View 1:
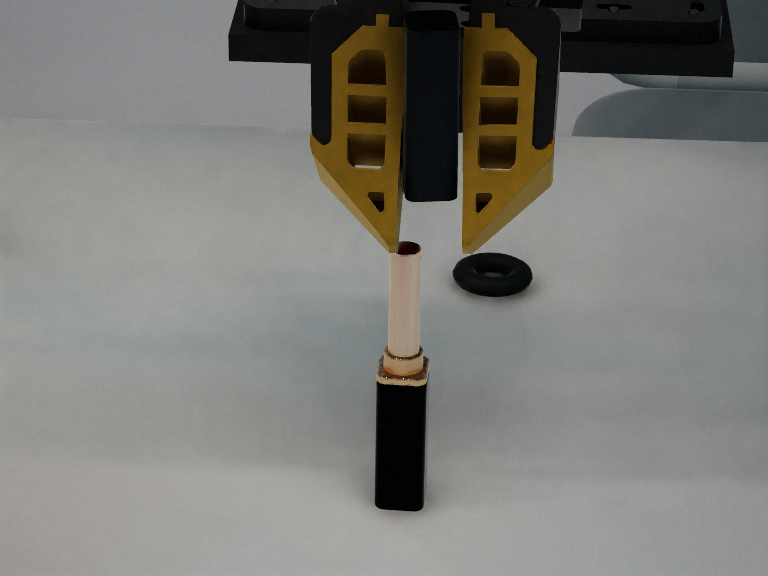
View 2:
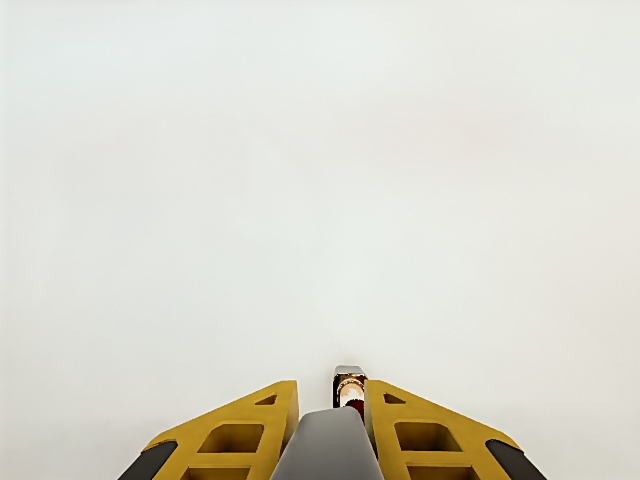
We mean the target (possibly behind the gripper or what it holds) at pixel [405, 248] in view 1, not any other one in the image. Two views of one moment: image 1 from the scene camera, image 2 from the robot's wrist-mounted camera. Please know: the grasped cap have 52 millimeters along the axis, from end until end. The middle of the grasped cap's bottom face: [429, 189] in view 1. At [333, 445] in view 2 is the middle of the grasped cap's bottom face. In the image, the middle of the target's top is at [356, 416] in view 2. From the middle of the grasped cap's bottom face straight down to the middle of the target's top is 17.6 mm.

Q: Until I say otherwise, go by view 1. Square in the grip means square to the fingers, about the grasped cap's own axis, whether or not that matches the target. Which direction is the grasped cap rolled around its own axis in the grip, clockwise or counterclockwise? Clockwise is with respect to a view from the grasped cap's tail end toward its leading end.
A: counterclockwise
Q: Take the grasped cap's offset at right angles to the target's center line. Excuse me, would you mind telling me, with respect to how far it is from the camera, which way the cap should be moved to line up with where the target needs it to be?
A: Nearer the camera
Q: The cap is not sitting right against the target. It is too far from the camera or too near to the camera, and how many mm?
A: Too far from the camera, by 2 mm.
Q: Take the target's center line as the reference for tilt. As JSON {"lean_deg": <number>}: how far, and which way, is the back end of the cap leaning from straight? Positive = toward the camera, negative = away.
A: {"lean_deg": 2}
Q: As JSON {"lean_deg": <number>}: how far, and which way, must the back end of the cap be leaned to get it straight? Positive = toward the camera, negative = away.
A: {"lean_deg": -2}
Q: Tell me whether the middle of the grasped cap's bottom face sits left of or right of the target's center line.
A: right
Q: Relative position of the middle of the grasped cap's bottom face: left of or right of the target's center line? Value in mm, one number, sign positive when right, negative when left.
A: +6
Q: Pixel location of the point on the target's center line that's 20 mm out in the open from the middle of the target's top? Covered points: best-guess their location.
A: [406, 184]
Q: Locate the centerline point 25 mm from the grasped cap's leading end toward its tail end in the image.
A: [430, 109]
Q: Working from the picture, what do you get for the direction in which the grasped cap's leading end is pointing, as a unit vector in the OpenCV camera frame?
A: [0.00, 0.87, 0.48]
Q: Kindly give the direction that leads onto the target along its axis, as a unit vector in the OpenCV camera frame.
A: [-0.01, 0.89, 0.46]
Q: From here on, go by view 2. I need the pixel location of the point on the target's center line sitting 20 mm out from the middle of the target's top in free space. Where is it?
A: [361, 437]
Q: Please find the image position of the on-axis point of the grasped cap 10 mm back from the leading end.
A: [332, 459]
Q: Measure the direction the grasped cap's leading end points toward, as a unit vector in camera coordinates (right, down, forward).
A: [0.05, 0.33, 0.94]
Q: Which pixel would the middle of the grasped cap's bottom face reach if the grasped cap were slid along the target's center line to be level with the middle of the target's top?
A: [334, 425]
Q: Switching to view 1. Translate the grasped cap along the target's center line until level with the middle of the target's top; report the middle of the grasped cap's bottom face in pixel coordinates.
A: [428, 245]
